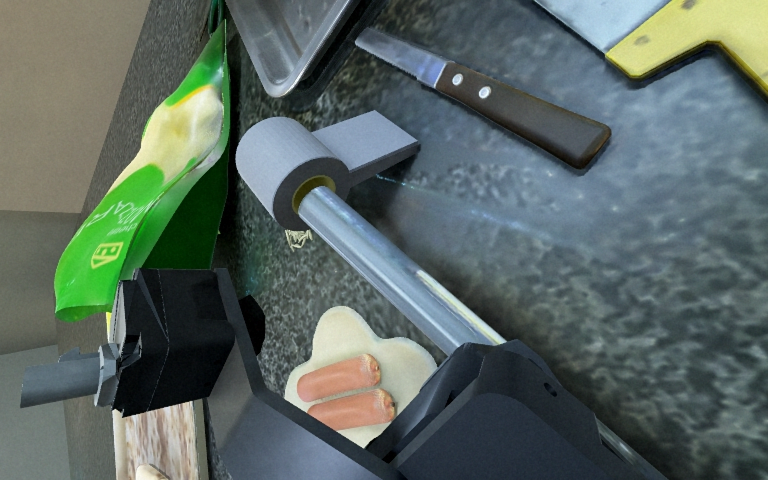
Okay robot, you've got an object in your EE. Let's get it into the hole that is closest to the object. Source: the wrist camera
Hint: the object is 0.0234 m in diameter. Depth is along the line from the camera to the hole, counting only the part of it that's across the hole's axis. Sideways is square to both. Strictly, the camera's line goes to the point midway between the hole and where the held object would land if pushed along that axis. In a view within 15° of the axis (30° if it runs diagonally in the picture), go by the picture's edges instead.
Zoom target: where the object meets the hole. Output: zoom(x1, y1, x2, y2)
zoom(240, 90, 450, 300)
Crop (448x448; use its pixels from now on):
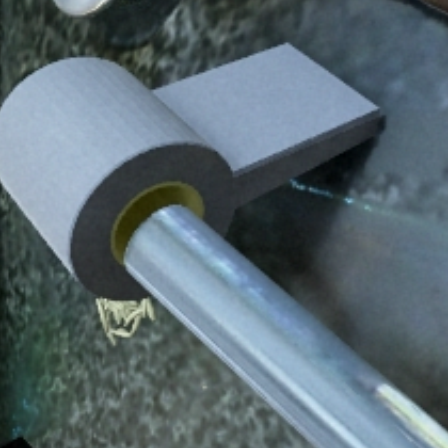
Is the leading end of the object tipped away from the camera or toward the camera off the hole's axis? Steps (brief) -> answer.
Leading end at (158, 240)
50 mm back along its center line: (291, 359)
If it were straight, that would be at (269, 361)
The difference has a component of 17.0 px away from the camera
At about 1.91 px/mm, that's 17.0 / 1.91 = 8.9 mm
Its rear end leans asin(8.9 / 50) = 10° that way, so its leading end points toward the camera
Answer: toward
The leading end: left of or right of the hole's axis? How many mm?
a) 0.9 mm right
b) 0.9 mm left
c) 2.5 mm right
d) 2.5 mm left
d
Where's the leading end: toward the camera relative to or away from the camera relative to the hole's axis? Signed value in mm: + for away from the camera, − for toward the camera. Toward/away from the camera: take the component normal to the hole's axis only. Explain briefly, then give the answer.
Leading end at (158, 240), hole at (159, 227)
Gap along the axis ≈ 14.1 mm
Pushed straight in, it lands at (132, 211)
Its miss has a component of 29.5 px toward the camera
Scale that way ≈ 2.47 px/mm
Offset = 29.5 / 2.47 = 11.9 mm
Answer: -11.9
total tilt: 11°
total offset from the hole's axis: 12.2 mm
